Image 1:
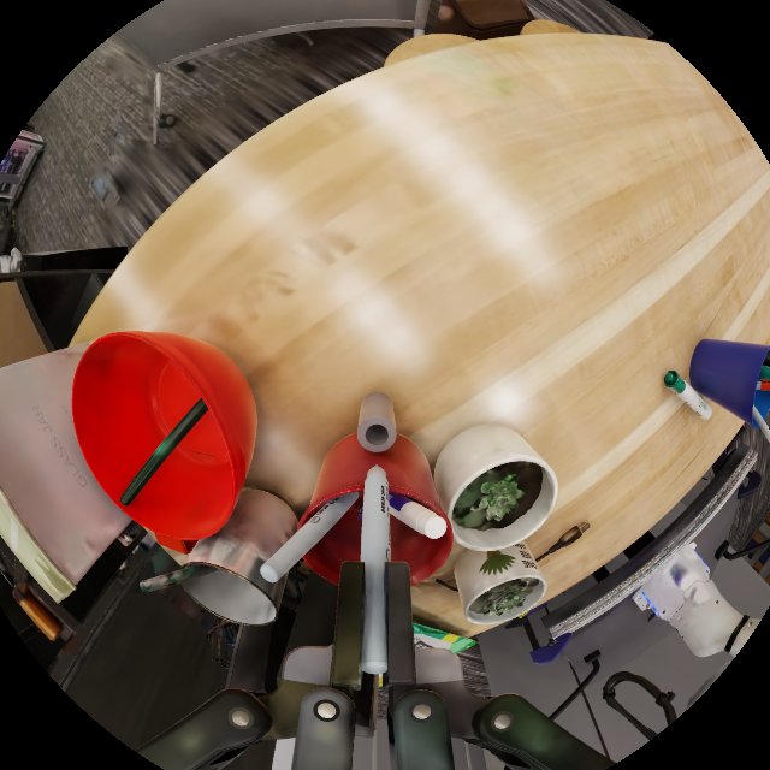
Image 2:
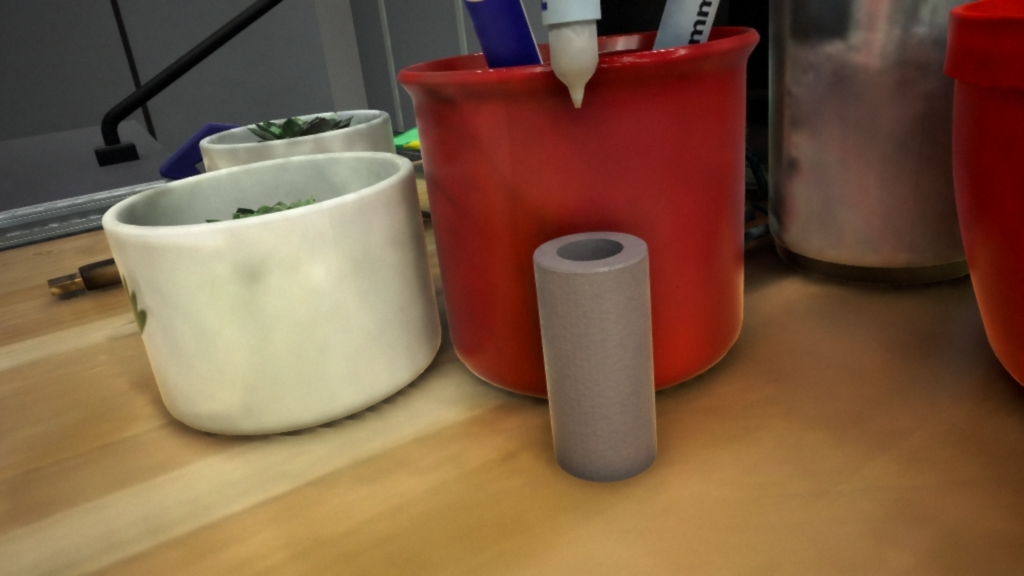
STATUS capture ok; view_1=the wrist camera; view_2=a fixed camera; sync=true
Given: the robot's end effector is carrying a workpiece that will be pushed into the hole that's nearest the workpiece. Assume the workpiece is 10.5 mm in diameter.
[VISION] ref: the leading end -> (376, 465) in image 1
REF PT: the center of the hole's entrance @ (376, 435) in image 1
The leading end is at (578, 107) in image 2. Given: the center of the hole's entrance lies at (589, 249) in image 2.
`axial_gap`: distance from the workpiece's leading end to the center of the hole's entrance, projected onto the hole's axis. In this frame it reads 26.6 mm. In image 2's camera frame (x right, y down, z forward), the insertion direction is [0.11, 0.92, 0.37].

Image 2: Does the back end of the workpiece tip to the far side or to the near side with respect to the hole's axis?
far side
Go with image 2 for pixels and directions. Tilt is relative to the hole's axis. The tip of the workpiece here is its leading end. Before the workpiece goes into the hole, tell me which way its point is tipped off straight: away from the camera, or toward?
Toward
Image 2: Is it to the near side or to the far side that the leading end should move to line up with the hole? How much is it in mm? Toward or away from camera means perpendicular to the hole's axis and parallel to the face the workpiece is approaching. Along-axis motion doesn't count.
near side, 4.1 mm
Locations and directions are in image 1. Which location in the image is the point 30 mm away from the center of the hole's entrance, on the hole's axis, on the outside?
(376, 461)
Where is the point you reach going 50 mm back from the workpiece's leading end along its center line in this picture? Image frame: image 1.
(375, 540)
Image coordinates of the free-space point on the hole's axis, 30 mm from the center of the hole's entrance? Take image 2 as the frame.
(577, 91)
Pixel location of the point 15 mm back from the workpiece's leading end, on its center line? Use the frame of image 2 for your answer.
(571, 22)
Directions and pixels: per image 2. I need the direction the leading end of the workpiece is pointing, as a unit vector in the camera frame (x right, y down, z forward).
[0.11, 0.94, 0.33]
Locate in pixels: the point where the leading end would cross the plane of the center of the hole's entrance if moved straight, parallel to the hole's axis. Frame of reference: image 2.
(588, 242)
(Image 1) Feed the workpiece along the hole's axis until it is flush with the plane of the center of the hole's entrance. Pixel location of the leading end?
(376, 441)
